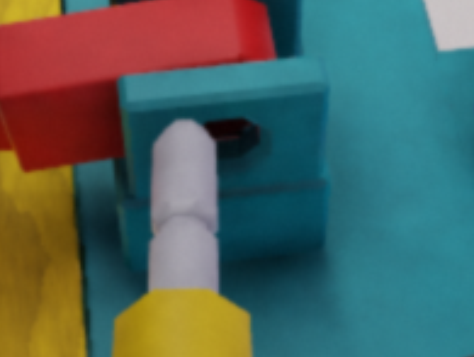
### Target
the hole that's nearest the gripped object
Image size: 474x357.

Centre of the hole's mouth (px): [227, 146]
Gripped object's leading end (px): [184, 133]
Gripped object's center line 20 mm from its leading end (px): [184, 241]
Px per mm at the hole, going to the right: 7.3
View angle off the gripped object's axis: 41 deg
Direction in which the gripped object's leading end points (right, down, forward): [-0.01, -0.66, 0.75]
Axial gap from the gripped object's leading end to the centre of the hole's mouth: 3.7 mm
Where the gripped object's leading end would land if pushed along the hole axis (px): [182, 111]
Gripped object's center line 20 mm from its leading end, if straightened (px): [200, 263]
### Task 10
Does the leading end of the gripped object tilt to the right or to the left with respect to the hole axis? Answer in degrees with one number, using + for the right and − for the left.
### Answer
4
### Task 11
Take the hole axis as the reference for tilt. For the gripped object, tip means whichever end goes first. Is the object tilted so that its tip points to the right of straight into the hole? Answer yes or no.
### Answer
yes
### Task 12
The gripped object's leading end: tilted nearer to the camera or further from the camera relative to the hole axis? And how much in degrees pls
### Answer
13 deg further
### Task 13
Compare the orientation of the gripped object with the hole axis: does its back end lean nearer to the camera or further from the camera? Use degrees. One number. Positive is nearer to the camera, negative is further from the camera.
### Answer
13
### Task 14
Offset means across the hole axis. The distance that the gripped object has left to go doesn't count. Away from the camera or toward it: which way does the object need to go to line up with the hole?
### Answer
away
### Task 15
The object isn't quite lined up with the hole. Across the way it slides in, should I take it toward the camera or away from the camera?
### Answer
away
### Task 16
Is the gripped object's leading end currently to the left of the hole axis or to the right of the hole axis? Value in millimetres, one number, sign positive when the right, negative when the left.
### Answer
-5.4
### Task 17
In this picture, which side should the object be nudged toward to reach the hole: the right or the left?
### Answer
It should be nudged toward the right.
